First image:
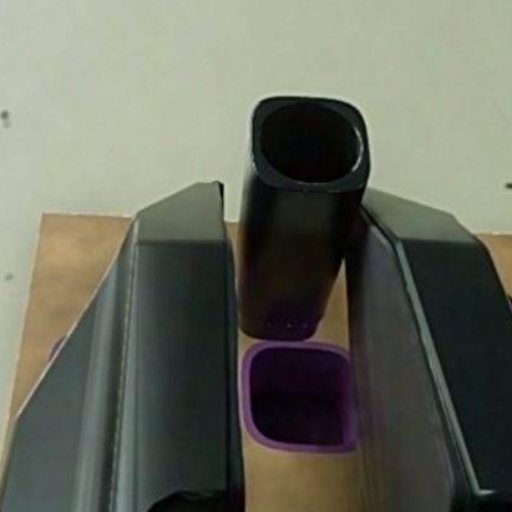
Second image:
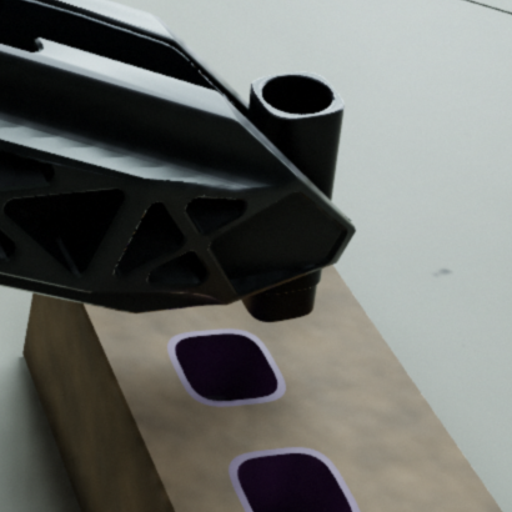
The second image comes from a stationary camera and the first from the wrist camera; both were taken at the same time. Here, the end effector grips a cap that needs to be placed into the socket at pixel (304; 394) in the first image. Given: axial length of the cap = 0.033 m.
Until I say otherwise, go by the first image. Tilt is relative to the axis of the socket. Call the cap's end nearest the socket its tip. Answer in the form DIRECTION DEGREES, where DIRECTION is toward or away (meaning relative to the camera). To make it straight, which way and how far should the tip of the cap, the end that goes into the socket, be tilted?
toward 7
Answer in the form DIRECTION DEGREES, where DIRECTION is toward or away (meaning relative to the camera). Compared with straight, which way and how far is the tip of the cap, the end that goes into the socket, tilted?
away 7
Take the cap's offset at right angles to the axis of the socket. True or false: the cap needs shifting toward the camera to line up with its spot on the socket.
True
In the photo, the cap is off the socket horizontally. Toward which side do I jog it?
The right side
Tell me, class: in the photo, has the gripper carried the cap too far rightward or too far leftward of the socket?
It has carried it too far leftward.
